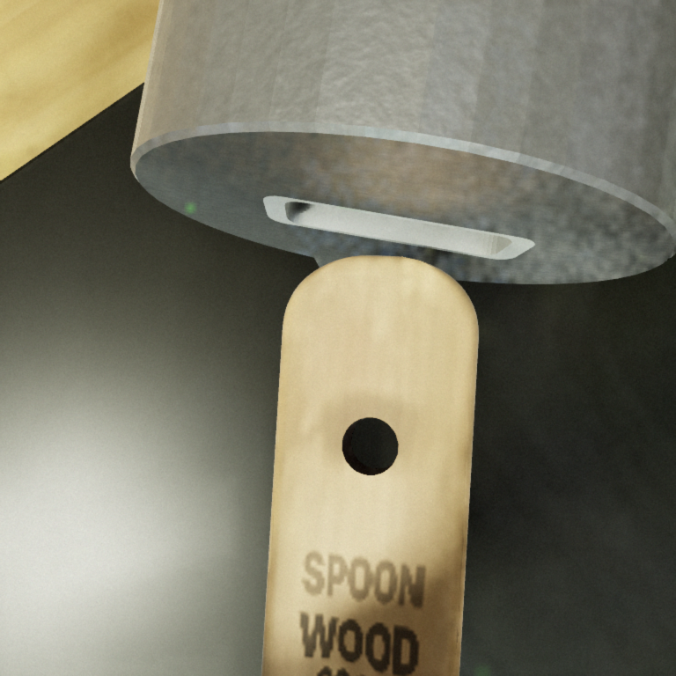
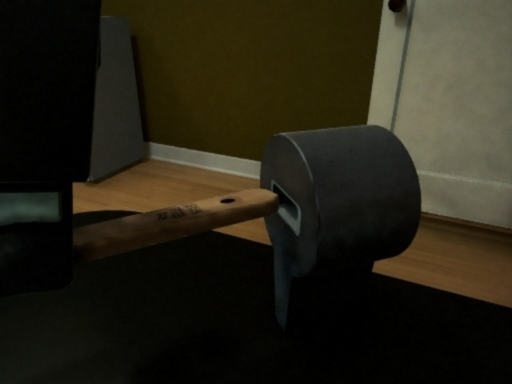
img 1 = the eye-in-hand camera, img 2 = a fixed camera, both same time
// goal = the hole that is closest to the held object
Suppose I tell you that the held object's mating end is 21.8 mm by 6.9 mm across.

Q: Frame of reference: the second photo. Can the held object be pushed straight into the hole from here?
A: Not yet. Swing the held object's tail end 3° up in the image and 5° away from the camera, pivoting on its leading end. Twist it 12° clockwise, as seen from its tail end. Move the held object 3.9 mm down in the image. Then slide it straight in.
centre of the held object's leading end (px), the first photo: [384, 258]
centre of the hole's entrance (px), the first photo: [395, 230]
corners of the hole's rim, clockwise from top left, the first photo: [283, 199], [517, 239], [491, 257], [287, 222]
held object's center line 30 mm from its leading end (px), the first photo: [368, 525]
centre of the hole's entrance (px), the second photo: [284, 206]
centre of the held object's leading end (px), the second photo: [274, 198]
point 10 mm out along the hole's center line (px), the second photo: [262, 209]
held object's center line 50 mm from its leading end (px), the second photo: [156, 223]
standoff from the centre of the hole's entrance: 4.3 mm
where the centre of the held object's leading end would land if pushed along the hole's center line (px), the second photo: [283, 196]
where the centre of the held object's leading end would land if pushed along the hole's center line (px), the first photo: [390, 221]
